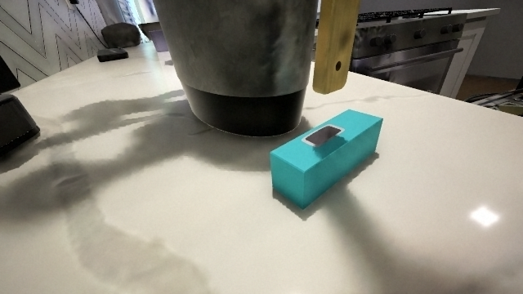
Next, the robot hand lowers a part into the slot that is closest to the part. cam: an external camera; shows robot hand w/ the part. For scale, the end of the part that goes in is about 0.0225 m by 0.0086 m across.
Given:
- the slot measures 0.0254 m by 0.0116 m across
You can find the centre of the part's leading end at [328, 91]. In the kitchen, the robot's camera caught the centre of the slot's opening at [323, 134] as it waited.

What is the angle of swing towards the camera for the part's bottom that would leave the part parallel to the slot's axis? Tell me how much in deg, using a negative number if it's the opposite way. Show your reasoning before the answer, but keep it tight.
If it were straight, the part would be seen about 72° from end-on
It's seen about 74° from end-on
Its tail end leans 74 - 72 = 2° away from the camera, so its bottom points towards the camera
Answer: -2
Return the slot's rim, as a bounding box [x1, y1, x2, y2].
[305, 125, 340, 144]
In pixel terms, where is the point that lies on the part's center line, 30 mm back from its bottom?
[336, 31]
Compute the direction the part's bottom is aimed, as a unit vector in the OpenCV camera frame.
[0.04, 0.85, 0.52]
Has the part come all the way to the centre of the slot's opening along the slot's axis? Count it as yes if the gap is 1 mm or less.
no
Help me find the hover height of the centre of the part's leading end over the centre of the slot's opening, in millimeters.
29.2 mm
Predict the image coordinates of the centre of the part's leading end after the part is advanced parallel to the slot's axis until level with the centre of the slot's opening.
[324, 135]
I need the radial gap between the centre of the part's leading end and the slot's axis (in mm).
1.5 mm
